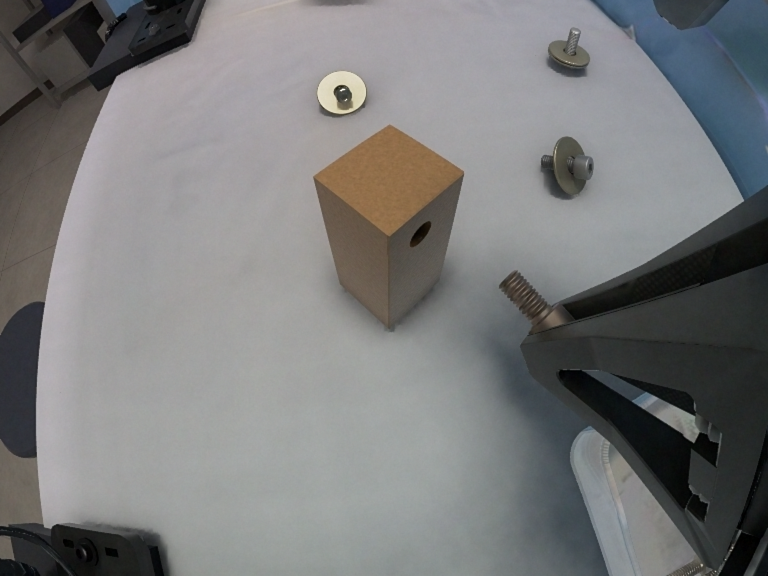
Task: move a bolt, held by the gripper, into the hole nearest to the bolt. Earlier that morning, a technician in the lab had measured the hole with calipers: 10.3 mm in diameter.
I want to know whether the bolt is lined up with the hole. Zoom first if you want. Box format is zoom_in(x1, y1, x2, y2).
zoom_in(370, 160, 620, 410)
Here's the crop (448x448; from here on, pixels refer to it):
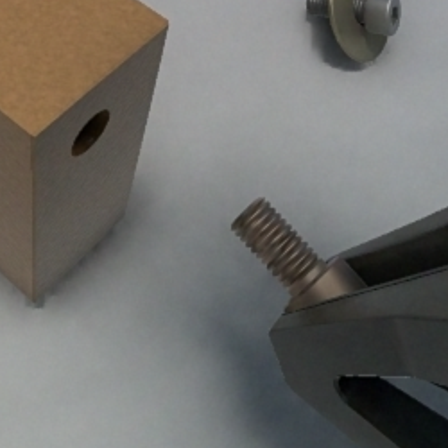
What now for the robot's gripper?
Swing the bolt's back end 7° toward the top of the picture, pivoting on its leading end. Shift the bolt 6 mm toward the bottom of the picture. Then push it straight in.
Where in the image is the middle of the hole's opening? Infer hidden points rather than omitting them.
(90, 133)
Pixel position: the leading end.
(245, 211)
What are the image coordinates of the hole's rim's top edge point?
(108, 110)
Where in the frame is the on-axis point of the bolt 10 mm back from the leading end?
(286, 255)
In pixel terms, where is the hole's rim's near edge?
(82, 127)
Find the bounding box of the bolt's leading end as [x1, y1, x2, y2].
[228, 194, 262, 227]
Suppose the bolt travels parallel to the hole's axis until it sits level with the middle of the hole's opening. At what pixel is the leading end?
(110, 105)
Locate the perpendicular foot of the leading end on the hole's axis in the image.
(223, 239)
